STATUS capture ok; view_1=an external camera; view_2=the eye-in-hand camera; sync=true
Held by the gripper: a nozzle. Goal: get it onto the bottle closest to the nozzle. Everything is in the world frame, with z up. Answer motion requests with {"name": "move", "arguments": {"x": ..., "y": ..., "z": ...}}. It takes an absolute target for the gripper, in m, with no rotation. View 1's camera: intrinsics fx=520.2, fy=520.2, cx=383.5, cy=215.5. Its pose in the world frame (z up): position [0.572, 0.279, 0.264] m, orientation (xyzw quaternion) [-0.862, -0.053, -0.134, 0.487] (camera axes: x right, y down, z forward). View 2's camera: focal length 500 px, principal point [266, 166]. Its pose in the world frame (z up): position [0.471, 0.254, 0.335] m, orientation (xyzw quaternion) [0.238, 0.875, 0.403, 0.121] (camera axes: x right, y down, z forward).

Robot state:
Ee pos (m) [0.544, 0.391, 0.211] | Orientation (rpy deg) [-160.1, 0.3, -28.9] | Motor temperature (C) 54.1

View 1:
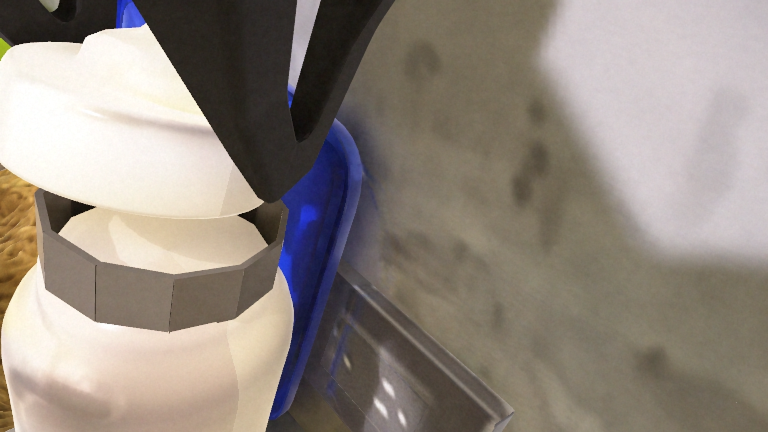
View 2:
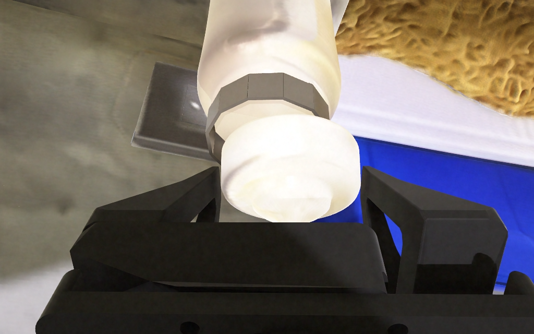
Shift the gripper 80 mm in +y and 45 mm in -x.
{"name": "move", "arguments": {"x": 0.499, "y": 0.471, "z": 0.211}}
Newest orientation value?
[-160.1, 0.3, -28.9]
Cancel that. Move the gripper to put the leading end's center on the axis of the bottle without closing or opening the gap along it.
{"name": "move", "arguments": {"x": 0.552, "y": 0.386, "z": 0.211}}
